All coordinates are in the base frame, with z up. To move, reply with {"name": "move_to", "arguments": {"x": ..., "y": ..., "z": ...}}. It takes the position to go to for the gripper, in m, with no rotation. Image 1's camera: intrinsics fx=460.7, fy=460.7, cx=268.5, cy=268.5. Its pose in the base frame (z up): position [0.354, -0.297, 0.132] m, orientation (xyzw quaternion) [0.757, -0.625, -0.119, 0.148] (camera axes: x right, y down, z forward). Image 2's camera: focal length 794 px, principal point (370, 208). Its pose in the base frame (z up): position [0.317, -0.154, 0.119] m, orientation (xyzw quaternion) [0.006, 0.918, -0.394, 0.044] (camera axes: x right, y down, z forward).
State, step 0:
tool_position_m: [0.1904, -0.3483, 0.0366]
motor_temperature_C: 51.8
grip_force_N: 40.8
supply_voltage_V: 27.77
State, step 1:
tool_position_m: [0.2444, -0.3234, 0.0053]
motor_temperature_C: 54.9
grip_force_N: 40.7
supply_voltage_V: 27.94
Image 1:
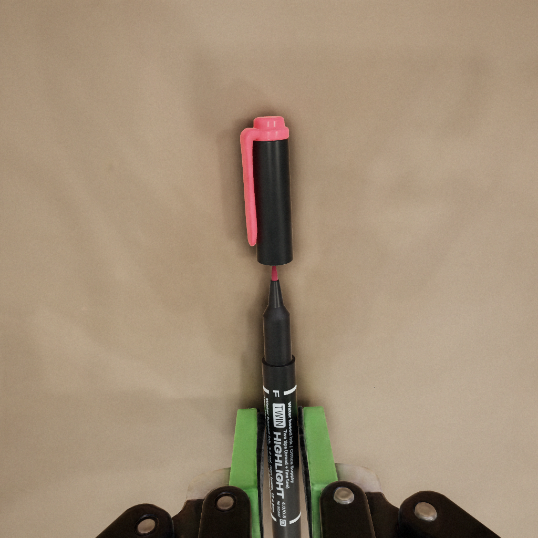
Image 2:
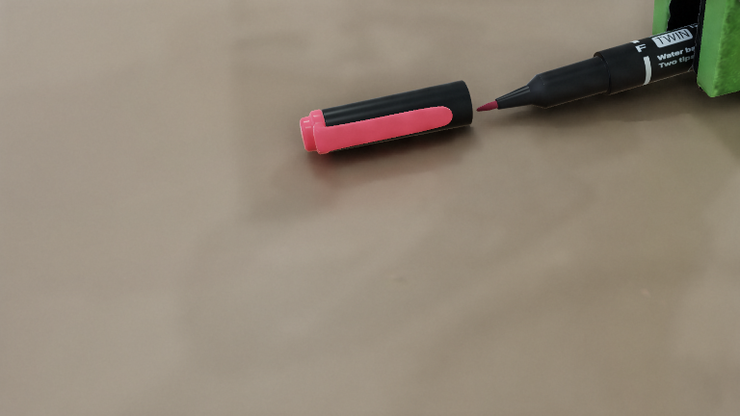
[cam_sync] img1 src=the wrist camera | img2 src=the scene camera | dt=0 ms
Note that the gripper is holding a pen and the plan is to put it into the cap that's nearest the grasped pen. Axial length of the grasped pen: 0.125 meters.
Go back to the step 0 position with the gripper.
{"name": "move_to", "arguments": {"x": 0.1904, "y": -0.3483, "z": 0.0366}}
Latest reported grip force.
40.7 N
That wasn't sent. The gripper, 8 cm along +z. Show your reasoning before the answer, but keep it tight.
Now at [0.2444, -0.3234, 0.0053]
Move by [0.0000, 0.0000, 0.0800]
x: 0.2444 + 0.0000 = 0.2444
y: -0.3234 + 0.0000 = -0.3234
z: 0.0053 + 0.0800 = 0.0853
Answer: {"name": "move_to", "arguments": {"x": 0.2444, "y": -0.3234, "z": 0.0853}}
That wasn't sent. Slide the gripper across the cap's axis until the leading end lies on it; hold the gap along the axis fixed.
{"name": "move_to", "arguments": {"x": 0.2445, "y": -0.3238, "z": 0.0079}}
